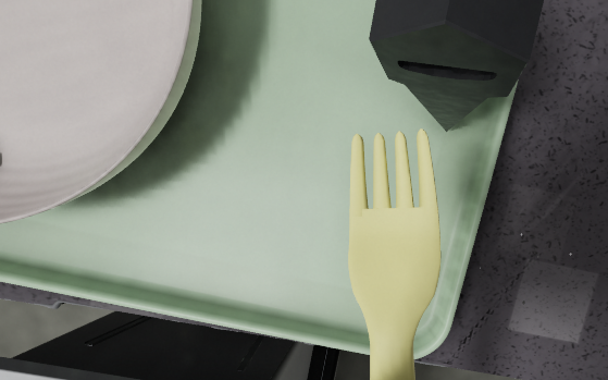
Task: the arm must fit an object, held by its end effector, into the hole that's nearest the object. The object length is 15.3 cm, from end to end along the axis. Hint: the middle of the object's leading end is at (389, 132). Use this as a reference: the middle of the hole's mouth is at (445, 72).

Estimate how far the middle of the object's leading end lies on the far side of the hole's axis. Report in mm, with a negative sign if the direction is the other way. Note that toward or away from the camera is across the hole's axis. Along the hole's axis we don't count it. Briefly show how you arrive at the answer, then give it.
Leading end at (389, 132), hole at (445, 72)
Gap along the axis ≈ 21.5 mm
Pushed straight in, it lands at (405, 52)
Its miss has a component of 10.9 px closer to the camera
Scale that way ≈ 1.62 px/mm
Offset = 10.9 / 1.62 = 6.7 mm
Answer: -6.7
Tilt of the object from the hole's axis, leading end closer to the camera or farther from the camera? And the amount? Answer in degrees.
closer, 1°
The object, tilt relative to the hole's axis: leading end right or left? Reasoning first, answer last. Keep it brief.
Leading end at (389, 132)
50 mm back along its center line: (397, 304)
If it were straight, that would be at (355, 302)
The difference has a component of 40.7 px right
At about 3.37 px/mm, that's 40.7 / 3.37 = 12.1 mm
Its back end leans asin(12.1 / 50) = 14° that way, so its leading end points left
Answer: left
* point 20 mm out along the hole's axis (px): (431, 140)
